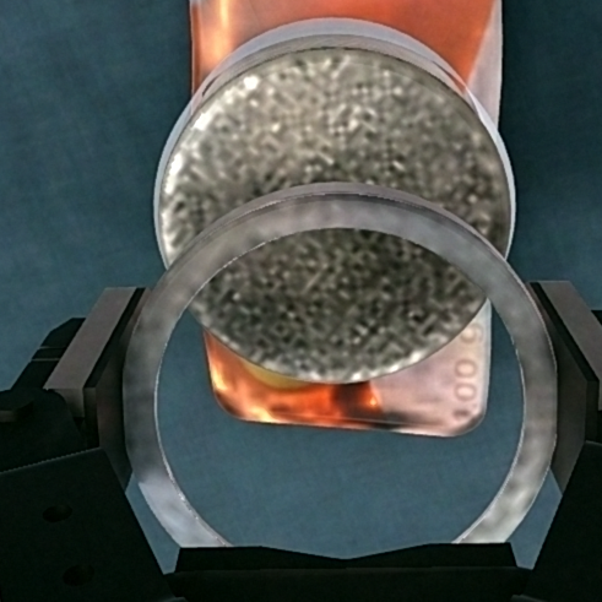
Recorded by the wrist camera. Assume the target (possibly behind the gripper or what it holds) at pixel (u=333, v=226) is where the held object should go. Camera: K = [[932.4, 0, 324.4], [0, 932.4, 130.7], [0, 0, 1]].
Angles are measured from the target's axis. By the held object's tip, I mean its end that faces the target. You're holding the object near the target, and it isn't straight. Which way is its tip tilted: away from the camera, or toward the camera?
away
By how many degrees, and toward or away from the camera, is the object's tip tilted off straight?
7.2 degrees, away from the camera.
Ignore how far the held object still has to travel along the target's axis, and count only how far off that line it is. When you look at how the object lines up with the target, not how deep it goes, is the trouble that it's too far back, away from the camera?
Yes
